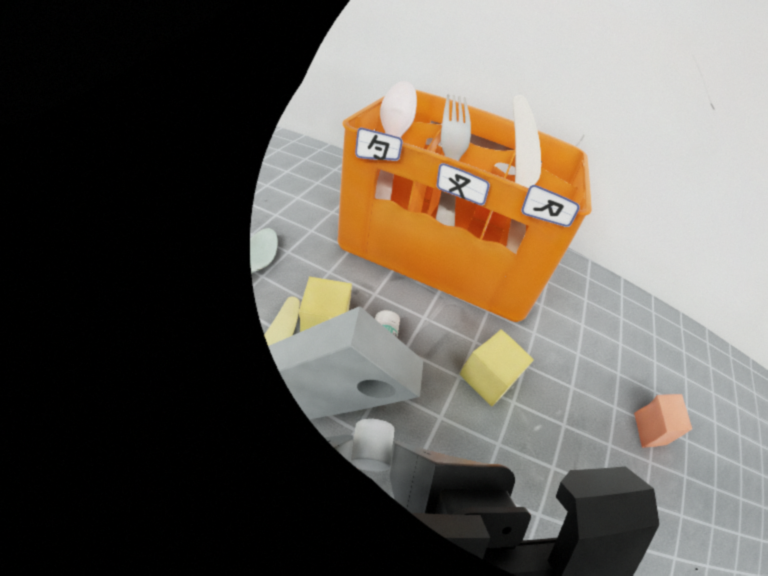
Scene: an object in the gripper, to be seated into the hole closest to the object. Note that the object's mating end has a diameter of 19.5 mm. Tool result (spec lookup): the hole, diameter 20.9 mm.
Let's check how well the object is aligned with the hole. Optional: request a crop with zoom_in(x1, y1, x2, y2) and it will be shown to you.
zoom_in(330, 370, 460, 500)
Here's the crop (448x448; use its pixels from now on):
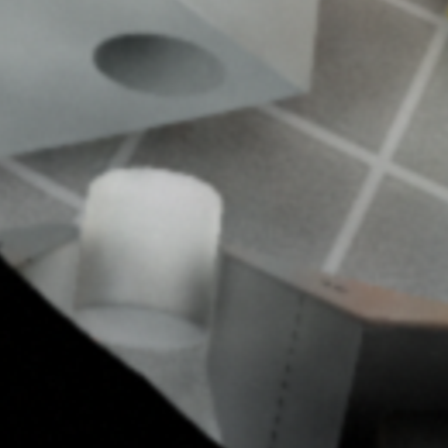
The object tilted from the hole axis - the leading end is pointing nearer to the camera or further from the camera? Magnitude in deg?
4 deg further
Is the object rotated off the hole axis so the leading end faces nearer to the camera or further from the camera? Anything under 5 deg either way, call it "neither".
neither
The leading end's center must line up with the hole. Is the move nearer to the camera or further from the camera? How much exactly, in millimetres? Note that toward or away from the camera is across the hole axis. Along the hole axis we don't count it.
0.0 mm
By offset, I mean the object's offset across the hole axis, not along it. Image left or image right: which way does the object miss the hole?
Image right
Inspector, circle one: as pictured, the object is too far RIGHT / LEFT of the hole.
Right
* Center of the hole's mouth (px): [159, 66]
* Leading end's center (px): [155, 196]
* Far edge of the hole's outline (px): [155, 95]
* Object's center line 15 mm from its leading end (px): [142, 289]
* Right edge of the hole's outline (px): [226, 77]
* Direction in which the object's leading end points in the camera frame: [0.11, -0.69, 0.72]
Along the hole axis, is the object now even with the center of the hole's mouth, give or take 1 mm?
No
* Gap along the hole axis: 21.6 mm
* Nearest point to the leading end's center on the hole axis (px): [137, 193]
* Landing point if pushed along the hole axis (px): [176, 69]
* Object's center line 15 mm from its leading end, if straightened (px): [139, 290]
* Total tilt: 4 deg
